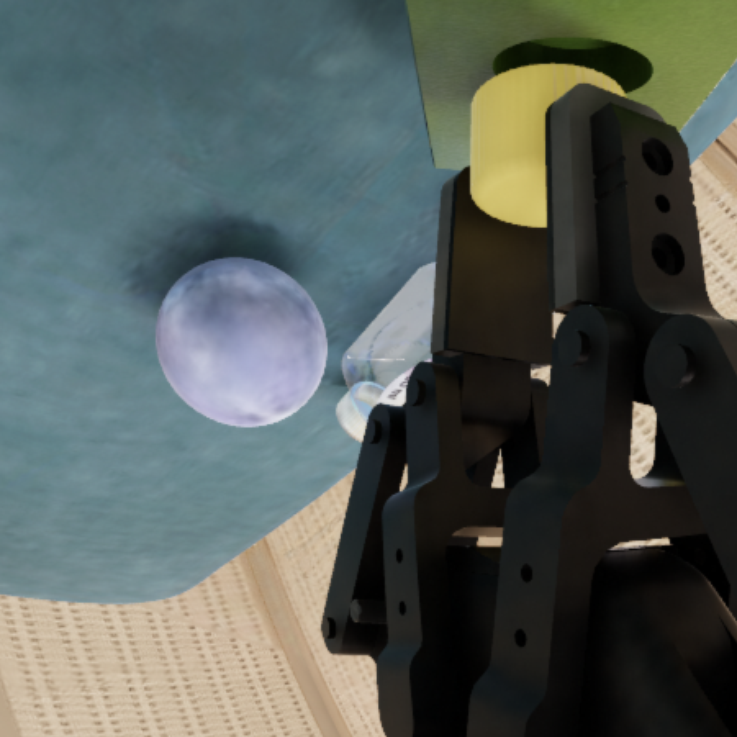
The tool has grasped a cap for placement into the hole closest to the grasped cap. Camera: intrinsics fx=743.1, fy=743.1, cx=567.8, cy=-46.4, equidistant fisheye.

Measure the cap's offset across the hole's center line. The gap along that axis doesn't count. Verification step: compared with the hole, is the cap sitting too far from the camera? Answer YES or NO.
YES
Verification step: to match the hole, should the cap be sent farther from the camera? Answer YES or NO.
NO
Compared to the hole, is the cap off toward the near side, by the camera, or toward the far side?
Toward the far side, 3.1 mm.
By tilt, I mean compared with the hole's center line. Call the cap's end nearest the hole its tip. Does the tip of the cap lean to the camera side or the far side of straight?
It leans to the far side, by 12°.
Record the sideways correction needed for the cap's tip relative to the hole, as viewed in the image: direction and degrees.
Right, 4°
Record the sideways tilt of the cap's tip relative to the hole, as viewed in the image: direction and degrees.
Left, 4°
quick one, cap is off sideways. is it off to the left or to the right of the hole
to the left
